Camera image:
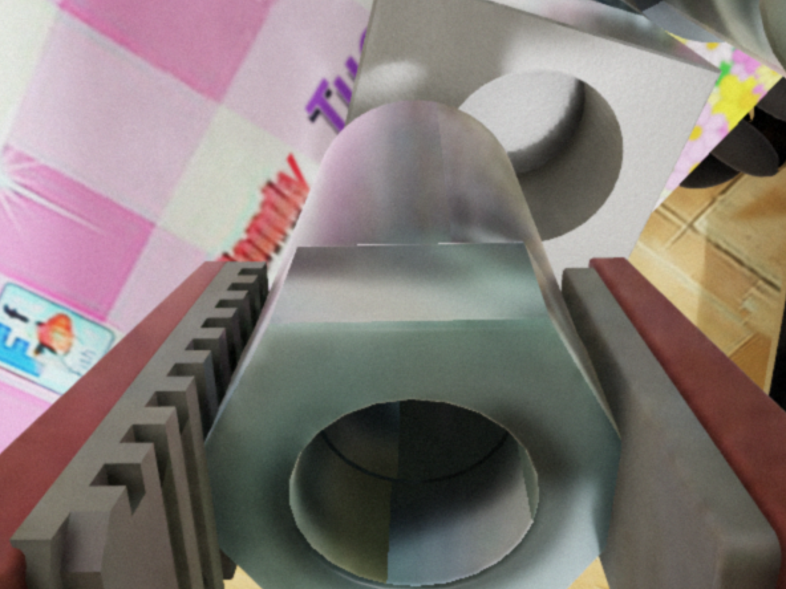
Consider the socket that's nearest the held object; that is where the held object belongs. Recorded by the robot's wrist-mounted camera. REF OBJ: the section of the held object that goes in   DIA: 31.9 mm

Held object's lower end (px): [416, 201]
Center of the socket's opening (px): [530, 162]
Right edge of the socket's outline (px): [623, 145]
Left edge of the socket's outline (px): [440, 178]
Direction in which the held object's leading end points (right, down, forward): [-0.01, -0.46, 0.89]
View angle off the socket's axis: 23 degrees
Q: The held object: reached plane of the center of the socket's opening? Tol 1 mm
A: No
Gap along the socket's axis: 23.9 mm
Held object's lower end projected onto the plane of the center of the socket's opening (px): [417, 148]
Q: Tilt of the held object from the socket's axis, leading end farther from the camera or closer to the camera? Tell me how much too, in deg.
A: Farther, 4 degrees
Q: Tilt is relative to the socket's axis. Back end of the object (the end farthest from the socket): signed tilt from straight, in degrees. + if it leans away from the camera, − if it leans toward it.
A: -4°
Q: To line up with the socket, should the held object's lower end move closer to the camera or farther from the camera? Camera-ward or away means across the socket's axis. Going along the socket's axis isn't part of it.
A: Farther
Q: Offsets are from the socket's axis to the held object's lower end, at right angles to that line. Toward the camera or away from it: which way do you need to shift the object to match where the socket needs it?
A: Away
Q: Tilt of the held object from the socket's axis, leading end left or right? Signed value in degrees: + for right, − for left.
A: -1
